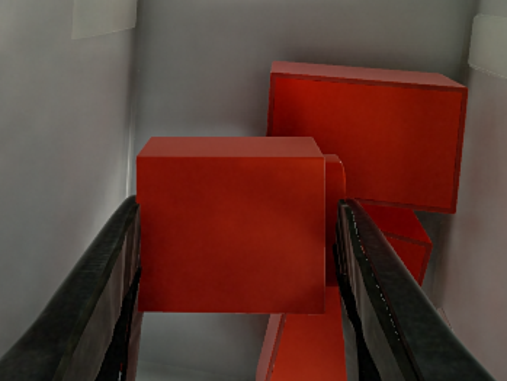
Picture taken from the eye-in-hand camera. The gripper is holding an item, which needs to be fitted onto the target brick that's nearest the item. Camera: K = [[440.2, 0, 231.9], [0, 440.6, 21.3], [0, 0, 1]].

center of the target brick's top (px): (362, 142)
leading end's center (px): (232, 202)
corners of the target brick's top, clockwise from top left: (269, 71), (469, 86), (457, 215), (261, 194)
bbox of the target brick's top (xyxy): [261, 71, 469, 215]
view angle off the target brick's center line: 21.0 degrees
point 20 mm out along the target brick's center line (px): (379, 175)
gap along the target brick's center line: 10 mm
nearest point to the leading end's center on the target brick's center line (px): (370, 157)
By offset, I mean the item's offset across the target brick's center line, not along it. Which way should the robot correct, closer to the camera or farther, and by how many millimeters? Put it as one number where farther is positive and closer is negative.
-9 mm
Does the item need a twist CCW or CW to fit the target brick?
It needs a 3.8° twist CW.
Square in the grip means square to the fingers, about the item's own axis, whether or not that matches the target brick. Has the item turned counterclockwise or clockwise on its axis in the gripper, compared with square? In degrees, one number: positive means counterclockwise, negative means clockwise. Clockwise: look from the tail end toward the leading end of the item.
-0.7
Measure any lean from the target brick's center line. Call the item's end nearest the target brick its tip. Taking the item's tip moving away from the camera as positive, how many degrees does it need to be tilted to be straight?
-2.7°
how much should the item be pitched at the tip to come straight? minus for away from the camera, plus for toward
+2.7°
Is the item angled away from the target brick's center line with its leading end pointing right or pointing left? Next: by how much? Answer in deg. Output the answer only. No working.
5.2 degrees left
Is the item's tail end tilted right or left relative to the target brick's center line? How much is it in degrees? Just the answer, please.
5.2 degrees right
